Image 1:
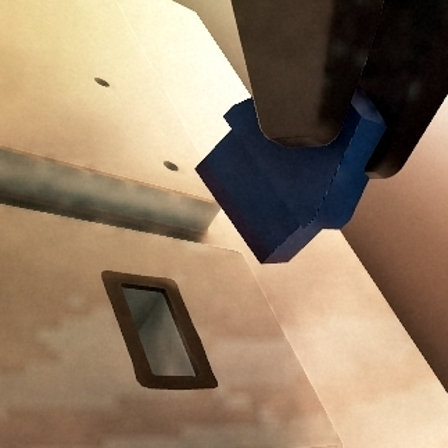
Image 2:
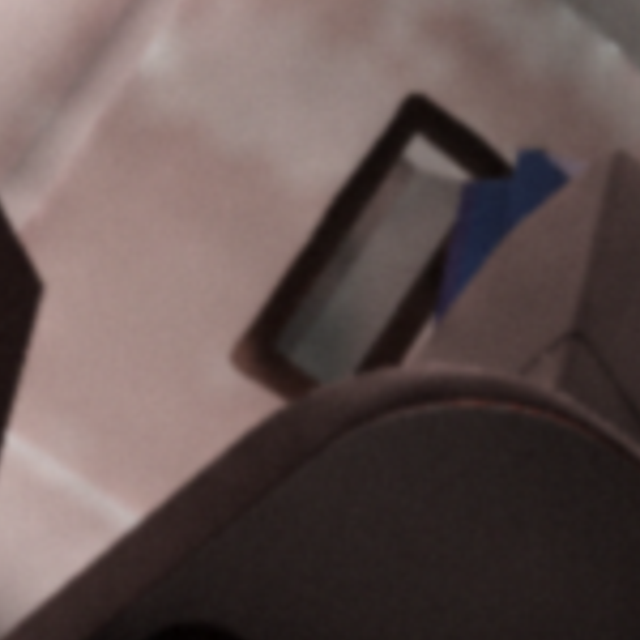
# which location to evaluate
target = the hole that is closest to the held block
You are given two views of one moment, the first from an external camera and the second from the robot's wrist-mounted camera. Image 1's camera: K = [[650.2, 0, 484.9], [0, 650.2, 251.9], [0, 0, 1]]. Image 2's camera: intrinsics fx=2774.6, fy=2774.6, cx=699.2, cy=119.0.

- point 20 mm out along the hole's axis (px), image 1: [224, 232]
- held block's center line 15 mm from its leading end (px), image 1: [307, 149]
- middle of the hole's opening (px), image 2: [380, 264]
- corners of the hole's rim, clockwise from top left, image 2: [417, 129], [486, 185], [343, 400], [270, 347]
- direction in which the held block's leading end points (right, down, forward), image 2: [-0.54, 0.04, 0.84]
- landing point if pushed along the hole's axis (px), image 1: [172, 318]
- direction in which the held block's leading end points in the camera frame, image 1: [-0.73, 0.63, 0.26]
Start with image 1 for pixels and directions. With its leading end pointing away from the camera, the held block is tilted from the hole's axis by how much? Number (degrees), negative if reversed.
1.7
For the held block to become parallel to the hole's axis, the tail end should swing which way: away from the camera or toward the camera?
away
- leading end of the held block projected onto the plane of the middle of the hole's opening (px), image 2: [333, 272]
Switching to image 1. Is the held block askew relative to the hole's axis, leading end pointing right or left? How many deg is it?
left, 9.0°
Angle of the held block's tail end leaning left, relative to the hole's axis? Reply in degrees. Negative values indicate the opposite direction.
-9.0
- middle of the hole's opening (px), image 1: [159, 328]
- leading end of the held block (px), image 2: [478, 324]
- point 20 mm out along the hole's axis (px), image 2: [516, 310]
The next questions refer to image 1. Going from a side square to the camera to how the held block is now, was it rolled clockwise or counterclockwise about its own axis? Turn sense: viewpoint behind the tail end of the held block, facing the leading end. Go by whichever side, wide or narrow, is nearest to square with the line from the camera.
clockwise
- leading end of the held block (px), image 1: [241, 216]
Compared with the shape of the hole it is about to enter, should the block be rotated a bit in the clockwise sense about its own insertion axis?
Yes
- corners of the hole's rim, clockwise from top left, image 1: [119, 282], [165, 288], [201, 376], [152, 375]
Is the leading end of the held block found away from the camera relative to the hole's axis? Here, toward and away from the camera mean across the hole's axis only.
yes
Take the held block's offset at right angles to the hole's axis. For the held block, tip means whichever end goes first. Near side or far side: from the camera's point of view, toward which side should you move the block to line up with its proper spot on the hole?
Near side
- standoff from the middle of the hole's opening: 21.7 mm
